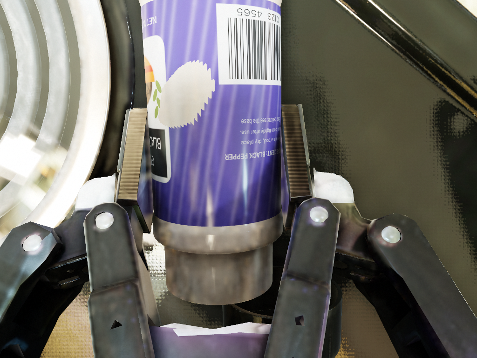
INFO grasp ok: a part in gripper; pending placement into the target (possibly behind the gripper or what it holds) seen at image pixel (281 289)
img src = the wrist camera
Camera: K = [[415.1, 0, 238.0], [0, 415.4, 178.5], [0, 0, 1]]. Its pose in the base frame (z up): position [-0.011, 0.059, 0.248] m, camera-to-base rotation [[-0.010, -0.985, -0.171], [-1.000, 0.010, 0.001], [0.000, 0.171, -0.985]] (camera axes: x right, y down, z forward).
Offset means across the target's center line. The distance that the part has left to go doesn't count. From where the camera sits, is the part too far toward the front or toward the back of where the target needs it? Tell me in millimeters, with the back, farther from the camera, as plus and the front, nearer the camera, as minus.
-3.5 mm
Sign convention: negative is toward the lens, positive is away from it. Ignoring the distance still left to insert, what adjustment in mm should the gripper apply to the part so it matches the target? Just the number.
3.5
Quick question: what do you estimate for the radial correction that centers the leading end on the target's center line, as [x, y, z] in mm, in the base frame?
[0.5, -22.5, -3.1]
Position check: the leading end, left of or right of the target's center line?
left
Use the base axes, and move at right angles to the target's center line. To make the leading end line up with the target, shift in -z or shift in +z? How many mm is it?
3.1 mm -z
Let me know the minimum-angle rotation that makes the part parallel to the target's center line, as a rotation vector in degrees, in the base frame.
[0, 0, 1]
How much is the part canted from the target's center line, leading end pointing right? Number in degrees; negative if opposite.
-0.5
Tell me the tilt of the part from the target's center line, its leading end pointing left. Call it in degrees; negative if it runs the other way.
0.5
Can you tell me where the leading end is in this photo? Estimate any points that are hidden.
x=219, y=280
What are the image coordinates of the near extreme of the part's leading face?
x=215, y=306
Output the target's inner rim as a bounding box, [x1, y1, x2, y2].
[226, 268, 338, 317]
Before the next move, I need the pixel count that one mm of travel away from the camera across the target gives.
1.2
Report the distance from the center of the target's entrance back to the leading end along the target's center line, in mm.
5.5
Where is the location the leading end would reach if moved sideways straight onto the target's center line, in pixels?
x=281, y=275
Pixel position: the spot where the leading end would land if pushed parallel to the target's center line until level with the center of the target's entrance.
x=220, y=294
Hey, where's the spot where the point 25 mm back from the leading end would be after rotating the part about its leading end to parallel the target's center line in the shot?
x=217, y=213
